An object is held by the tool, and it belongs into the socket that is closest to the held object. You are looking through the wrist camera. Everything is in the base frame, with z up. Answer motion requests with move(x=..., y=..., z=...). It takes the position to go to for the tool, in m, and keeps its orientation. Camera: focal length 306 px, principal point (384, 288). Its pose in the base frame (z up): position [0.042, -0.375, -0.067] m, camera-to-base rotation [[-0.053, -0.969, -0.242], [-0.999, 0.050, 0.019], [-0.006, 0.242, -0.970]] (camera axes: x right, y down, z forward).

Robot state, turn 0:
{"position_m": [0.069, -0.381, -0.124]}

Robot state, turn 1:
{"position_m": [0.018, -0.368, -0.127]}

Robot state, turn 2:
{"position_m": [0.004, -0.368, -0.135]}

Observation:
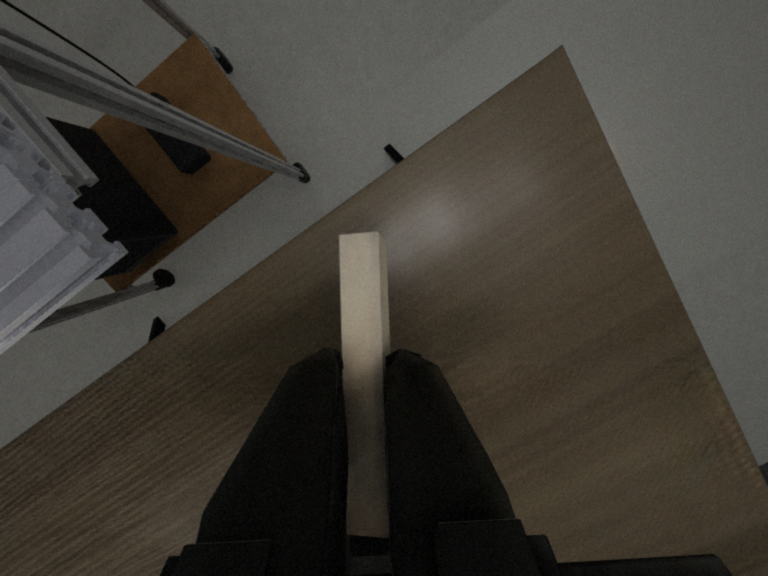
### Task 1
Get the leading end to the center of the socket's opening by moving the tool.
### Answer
move(x=-0.002, y=-0.366, z=-0.137)
